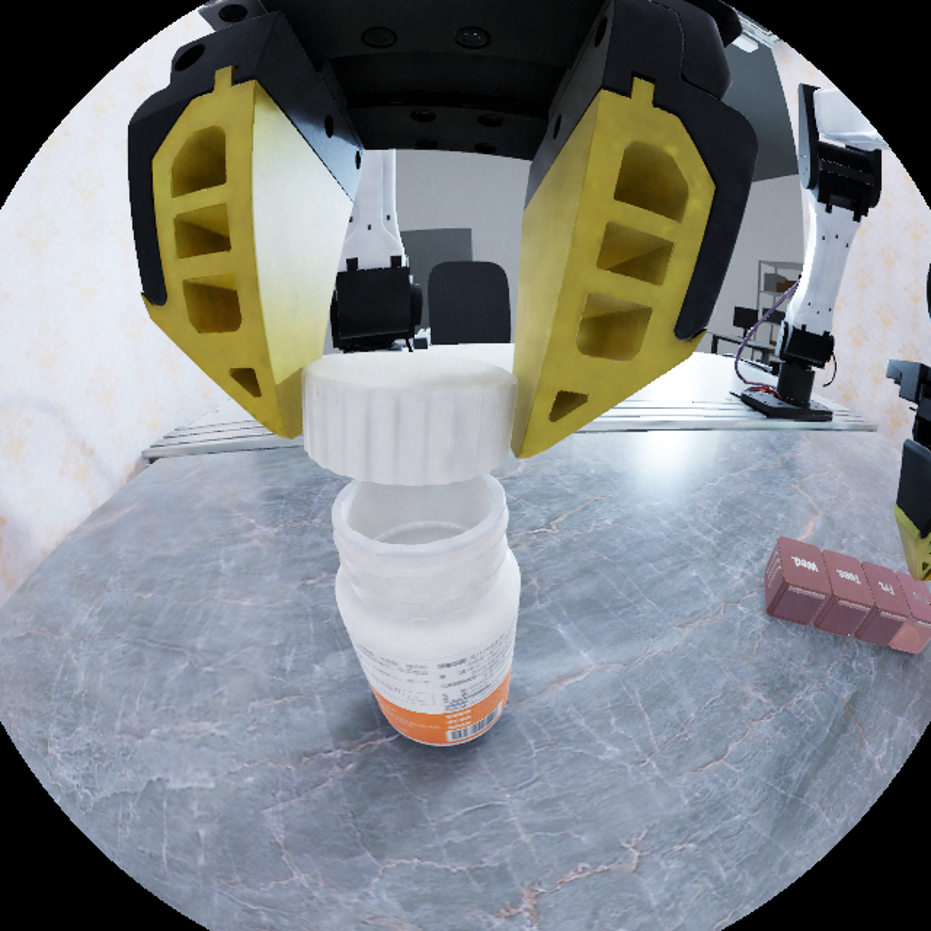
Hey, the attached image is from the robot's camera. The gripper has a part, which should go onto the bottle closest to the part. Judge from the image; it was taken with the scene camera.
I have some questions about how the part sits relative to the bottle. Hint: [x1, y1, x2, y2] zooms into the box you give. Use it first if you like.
[200, 270, 570, 640]
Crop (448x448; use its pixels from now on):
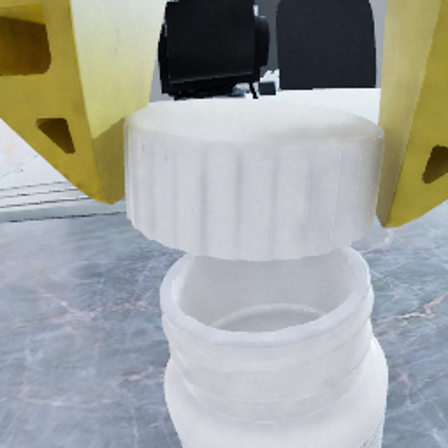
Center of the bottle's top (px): [263, 274]
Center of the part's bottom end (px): [251, 202]
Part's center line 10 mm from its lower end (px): [253, 144]
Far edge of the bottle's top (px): [258, 229]
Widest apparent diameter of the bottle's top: 213 px
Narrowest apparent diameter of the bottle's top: 114 px
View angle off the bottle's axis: 59.5°
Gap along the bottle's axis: 10.8 mm
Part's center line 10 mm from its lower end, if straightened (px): [245, 144]
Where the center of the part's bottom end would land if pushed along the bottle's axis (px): [256, 258]
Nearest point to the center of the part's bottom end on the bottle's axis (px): [257, 214]

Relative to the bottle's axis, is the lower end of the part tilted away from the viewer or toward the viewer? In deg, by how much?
0.3° toward

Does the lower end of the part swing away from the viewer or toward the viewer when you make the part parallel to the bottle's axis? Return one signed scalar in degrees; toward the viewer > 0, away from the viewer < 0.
-0.3

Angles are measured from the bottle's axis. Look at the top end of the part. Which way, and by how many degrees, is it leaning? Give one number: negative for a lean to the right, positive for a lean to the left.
-7.4°

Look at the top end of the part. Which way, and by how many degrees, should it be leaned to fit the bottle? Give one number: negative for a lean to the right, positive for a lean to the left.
+7.4°

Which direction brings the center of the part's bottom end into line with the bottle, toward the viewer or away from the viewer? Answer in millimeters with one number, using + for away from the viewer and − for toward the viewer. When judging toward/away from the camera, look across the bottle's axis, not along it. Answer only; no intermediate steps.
-5.7
